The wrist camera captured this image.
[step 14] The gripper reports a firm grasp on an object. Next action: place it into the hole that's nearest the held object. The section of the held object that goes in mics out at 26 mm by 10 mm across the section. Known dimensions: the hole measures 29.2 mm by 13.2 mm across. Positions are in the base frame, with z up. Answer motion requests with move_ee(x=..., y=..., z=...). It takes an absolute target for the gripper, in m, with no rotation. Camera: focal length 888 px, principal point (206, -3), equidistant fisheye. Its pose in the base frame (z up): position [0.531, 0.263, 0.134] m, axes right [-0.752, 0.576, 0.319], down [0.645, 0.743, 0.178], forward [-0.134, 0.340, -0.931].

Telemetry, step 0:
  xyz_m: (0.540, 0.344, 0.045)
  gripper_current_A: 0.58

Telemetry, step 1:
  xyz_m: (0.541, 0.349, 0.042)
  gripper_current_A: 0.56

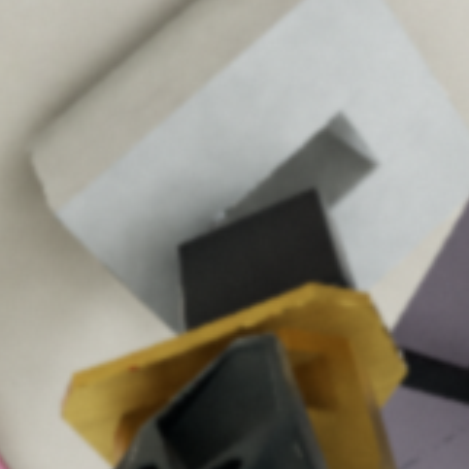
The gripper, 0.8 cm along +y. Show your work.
Now at (0.541, 0.349, 0.042)
Move by (0.000, 0.008, 0.000)
x: 0.541 + 0.000 = 0.541
y: 0.349 + 0.008 = 0.357
z: 0.042 + 0.000 = 0.042
Answer: move_ee(x=0.541, y=0.357, z=0.042)
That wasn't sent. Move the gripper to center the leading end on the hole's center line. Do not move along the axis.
move_ee(x=0.531, y=0.352, z=0.042)
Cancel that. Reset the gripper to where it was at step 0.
move_ee(x=0.540, y=0.344, z=0.045)
